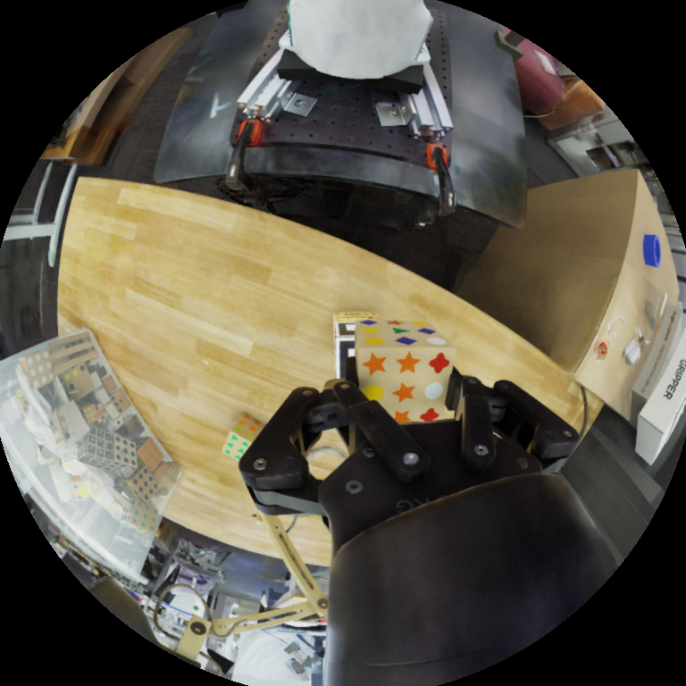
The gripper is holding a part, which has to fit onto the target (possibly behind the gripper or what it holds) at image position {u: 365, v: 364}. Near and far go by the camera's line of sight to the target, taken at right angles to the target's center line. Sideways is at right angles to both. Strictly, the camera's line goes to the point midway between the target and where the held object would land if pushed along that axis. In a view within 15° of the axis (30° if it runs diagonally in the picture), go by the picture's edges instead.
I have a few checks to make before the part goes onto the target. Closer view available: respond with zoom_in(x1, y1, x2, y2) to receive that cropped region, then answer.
zoom_in(270, 230, 480, 440)
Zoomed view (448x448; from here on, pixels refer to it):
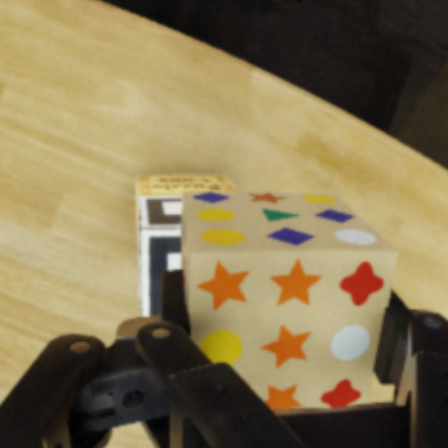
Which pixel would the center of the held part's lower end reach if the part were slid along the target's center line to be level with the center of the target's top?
x=240, y=238
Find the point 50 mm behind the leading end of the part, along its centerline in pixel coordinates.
x=283, y=333
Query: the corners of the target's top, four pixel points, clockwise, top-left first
x=139, y=227, x=269, y=226, x=260, y=339, x=141, y=343
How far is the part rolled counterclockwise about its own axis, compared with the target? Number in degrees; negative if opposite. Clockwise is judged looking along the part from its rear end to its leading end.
0
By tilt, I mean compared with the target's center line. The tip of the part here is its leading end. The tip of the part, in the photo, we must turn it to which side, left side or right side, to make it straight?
left
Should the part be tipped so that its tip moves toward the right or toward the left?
Its tip should move toward the left.
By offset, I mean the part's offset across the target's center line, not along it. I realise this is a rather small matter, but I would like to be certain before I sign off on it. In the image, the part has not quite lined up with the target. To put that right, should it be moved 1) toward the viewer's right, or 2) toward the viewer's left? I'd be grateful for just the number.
2
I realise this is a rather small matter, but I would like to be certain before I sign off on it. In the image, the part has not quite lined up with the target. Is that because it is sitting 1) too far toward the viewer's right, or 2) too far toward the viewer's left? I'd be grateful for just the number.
1
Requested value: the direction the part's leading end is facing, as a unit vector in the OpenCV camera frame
[0.02, -0.35, 0.94]
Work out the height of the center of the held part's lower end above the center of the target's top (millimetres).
32.1 mm
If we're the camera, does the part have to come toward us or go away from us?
away from us
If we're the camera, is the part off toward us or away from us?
toward us
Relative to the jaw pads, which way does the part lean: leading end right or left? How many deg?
0°
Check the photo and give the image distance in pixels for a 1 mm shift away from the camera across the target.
2.1
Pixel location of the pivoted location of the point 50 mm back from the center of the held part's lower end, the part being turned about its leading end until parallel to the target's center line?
x=295, y=328
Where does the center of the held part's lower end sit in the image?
x=256, y=265
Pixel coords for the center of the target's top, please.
x=203, y=287
